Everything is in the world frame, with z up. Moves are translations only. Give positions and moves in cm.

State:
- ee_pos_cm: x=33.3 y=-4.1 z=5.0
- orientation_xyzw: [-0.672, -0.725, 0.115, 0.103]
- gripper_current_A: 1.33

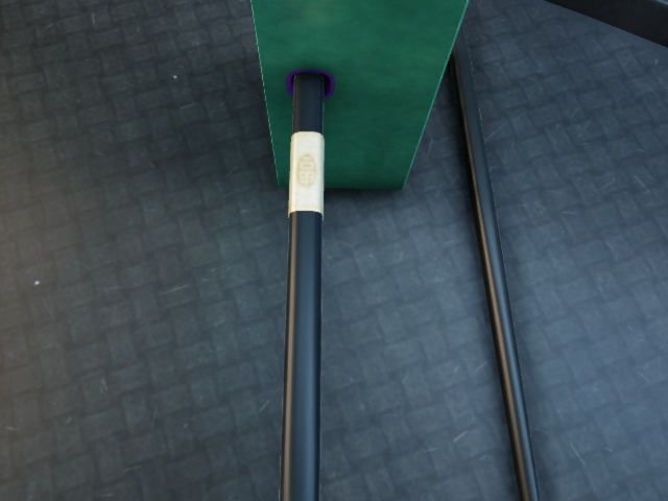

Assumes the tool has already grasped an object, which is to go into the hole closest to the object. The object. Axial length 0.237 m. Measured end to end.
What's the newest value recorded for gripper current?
1.33 A
